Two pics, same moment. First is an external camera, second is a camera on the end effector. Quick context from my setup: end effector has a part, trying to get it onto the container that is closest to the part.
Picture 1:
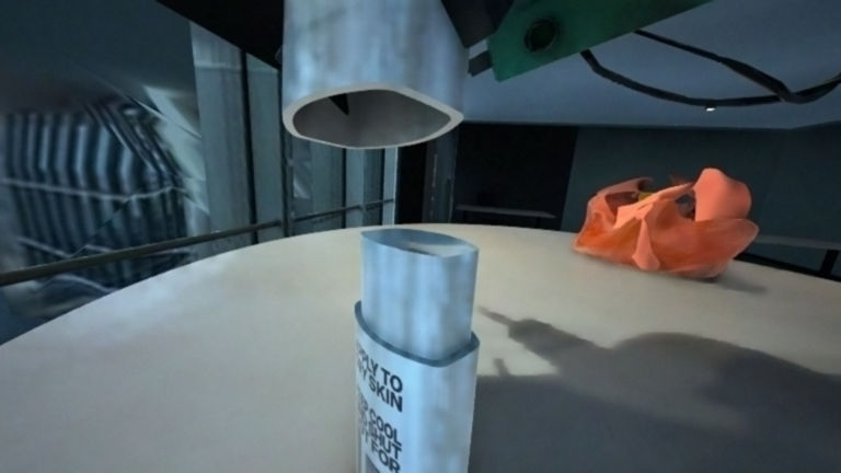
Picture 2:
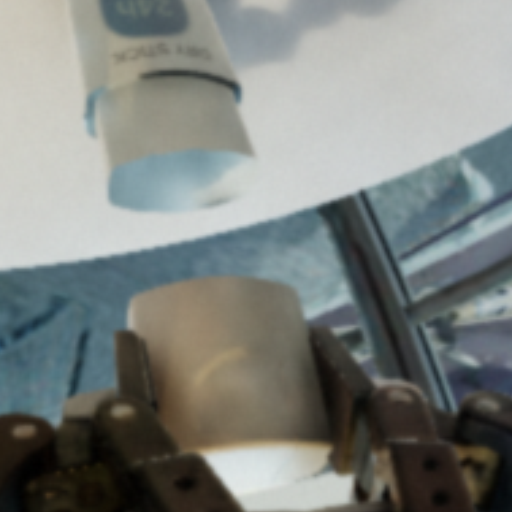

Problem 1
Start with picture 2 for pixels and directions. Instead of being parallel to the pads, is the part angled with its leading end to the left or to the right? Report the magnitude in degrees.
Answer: 1° left
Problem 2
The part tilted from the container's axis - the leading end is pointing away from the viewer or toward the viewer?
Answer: away
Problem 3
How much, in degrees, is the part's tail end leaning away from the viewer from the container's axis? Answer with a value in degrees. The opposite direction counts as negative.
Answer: -7
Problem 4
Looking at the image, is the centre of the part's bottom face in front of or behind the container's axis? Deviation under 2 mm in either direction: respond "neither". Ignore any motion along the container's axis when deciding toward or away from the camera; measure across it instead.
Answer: behind
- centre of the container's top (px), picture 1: x=414, y=238
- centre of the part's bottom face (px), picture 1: x=363, y=129
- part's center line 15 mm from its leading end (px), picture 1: x=366, y=57
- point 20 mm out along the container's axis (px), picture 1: x=416, y=169
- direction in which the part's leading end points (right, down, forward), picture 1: [-0.06, 0.99, 0.08]
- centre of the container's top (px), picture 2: x=184, y=183
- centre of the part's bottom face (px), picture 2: x=212, y=310
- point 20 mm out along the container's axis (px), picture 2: x=200, y=246
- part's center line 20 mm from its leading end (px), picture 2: x=223, y=376
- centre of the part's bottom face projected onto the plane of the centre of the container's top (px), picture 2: x=192, y=226
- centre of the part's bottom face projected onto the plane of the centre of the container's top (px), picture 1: x=363, y=250
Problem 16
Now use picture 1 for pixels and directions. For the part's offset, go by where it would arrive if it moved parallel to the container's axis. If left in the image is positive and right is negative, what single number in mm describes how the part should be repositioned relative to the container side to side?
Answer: -13 mm
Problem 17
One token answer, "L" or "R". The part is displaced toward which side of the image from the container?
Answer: L
